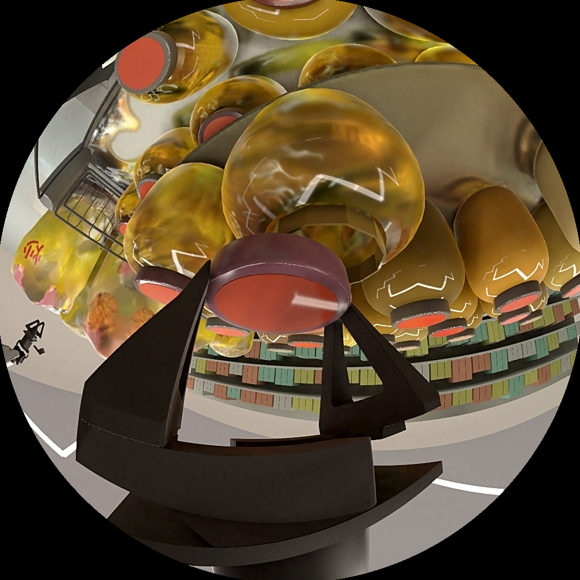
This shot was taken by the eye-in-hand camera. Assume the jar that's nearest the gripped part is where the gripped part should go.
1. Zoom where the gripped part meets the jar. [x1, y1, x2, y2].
[120, 90, 460, 430]
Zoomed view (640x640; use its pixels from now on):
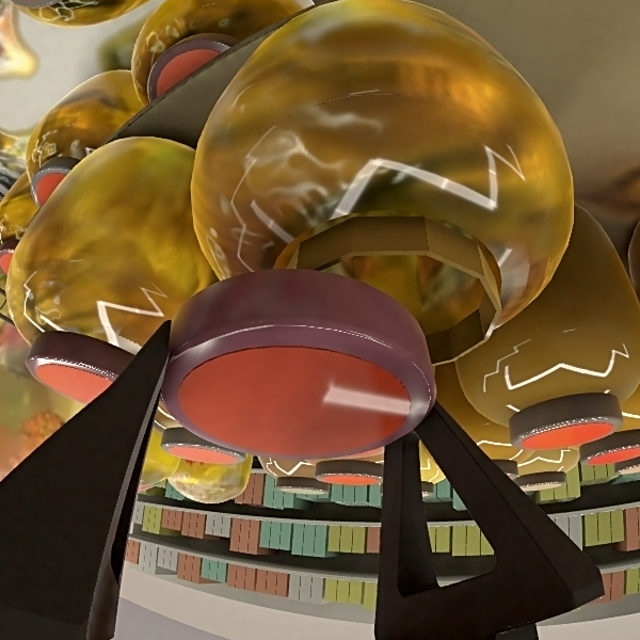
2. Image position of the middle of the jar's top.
[389, 325]
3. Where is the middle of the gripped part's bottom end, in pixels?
[296, 366]
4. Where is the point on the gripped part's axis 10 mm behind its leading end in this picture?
[294, 398]
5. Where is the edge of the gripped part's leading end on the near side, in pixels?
[281, 268]
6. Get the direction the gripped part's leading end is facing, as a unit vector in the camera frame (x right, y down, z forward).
[0.00, -0.85, 0.53]
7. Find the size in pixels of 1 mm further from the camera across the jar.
1.9
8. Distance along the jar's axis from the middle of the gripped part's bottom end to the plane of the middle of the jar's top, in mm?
12 mm
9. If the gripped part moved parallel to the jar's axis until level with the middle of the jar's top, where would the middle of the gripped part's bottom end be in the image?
[299, 330]
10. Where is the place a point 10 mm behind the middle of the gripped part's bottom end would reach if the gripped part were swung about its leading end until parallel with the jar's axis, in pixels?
[292, 400]
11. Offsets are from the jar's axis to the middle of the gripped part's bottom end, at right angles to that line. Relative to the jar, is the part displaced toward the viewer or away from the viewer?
Away from the viewer
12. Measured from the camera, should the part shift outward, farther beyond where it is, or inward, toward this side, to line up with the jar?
Inward
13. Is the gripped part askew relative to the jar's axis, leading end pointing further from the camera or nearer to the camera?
Further
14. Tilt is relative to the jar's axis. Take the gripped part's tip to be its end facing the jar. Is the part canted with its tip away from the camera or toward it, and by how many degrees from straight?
Tip away from the camera, 8°
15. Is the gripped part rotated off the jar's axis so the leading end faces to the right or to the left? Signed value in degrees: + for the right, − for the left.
-4
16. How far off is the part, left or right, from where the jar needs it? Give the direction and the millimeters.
25 mm left
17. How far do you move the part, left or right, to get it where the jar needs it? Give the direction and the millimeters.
25 mm right
